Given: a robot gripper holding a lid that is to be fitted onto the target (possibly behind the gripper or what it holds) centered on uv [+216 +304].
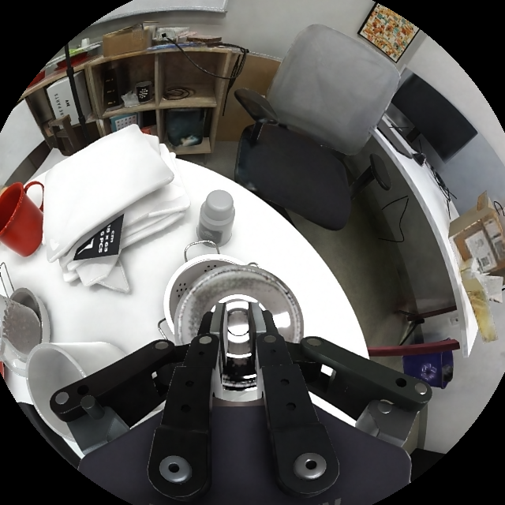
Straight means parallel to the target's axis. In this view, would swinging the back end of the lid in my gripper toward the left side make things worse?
Yes
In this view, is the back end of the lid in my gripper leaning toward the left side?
Yes
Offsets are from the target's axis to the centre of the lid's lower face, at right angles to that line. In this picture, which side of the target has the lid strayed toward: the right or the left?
It has strayed toward the right.
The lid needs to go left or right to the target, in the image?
Left
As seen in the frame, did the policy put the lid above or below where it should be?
Below
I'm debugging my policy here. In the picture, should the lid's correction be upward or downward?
Upward
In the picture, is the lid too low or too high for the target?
It's too low in the picture.
